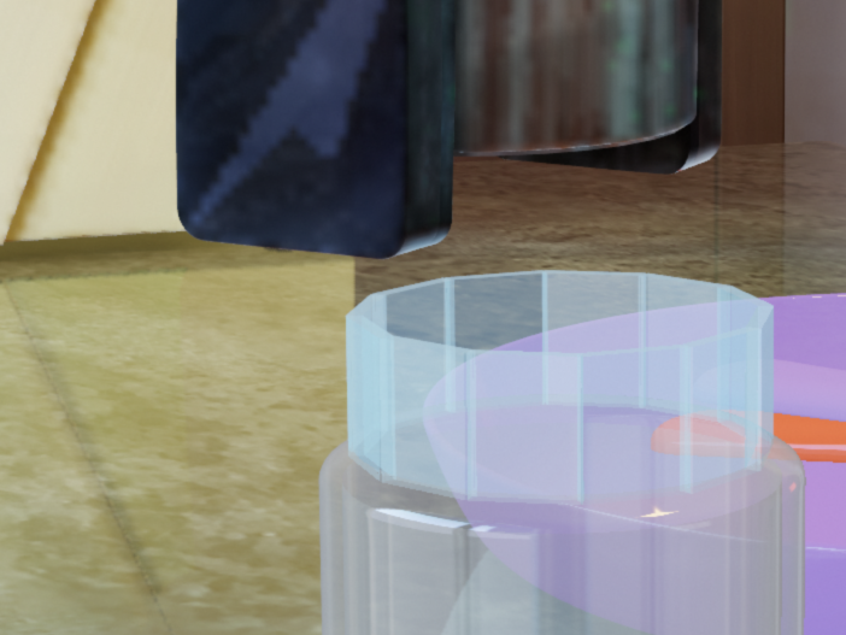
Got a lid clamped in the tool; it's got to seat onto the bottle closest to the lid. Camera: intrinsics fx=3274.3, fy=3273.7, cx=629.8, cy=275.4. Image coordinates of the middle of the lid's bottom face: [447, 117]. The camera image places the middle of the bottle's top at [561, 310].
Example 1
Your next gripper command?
Move the lid 9.7 mm to the right and 1.5 mm toward the viewer. Then slide it straight on.
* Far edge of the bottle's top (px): [557, 270]
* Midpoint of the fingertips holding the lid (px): [464, 214]
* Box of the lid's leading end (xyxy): [196, 82, 696, 157]
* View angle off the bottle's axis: 78 degrees
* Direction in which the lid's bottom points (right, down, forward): [-0.01, 0.98, 0.20]
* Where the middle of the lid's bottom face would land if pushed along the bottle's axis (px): [449, 308]
